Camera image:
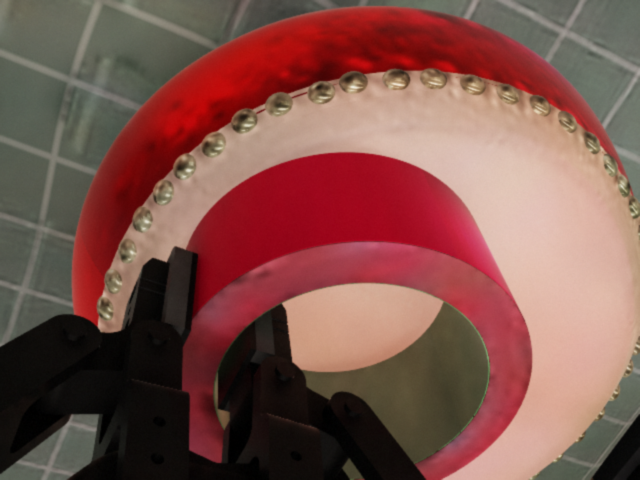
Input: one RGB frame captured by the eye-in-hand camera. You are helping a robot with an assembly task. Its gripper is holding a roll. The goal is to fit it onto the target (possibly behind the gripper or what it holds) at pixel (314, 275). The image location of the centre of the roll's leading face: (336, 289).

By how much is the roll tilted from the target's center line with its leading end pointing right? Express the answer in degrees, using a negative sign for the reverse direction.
+4
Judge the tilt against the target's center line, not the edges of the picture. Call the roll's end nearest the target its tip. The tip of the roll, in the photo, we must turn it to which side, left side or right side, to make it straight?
left
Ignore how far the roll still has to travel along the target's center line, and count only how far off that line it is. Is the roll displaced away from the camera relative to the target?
Yes
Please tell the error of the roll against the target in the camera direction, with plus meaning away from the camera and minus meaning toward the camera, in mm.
+1.4 mm
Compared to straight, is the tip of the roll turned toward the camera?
Yes
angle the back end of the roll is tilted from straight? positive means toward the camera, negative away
-7°
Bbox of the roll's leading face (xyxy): [180, 151, 484, 396]
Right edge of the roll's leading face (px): (490, 257)
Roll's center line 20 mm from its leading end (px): (342, 329)
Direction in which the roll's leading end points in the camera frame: [-0.08, -0.57, 0.81]
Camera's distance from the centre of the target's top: 25.1 cm
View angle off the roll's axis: 39°
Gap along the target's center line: 9.9 mm
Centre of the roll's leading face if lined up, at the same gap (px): (317, 290)
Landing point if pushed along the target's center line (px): (332, 274)
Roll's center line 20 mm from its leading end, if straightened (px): (346, 323)
